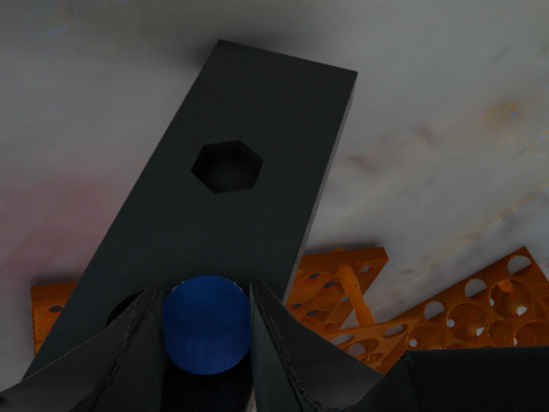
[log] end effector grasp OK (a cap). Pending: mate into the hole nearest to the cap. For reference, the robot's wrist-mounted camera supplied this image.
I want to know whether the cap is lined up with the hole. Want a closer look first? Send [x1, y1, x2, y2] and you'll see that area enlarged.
[60, 92, 380, 412]
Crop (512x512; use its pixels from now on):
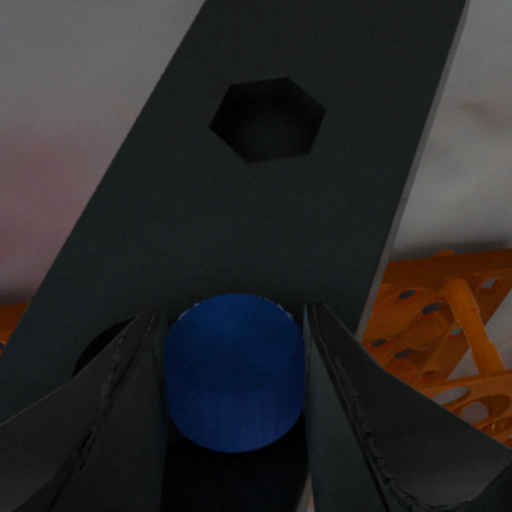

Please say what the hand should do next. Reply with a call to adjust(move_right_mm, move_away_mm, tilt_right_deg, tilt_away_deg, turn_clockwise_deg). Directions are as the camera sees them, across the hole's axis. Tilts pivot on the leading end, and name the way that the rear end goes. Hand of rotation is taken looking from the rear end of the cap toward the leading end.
adjust(-13.7, 7.4, -2, -11, 0)
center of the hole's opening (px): (145,380)
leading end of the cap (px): (237,391)
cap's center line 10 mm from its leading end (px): (234,352)
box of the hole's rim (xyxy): [70, 315, 219, 451]
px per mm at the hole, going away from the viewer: 5.6
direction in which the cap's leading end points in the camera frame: [-0.03, 0.74, 0.67]
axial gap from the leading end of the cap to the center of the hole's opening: 4.4 mm
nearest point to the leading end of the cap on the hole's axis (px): (142,368)
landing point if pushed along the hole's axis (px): (238,403)
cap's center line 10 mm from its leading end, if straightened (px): (234,363)
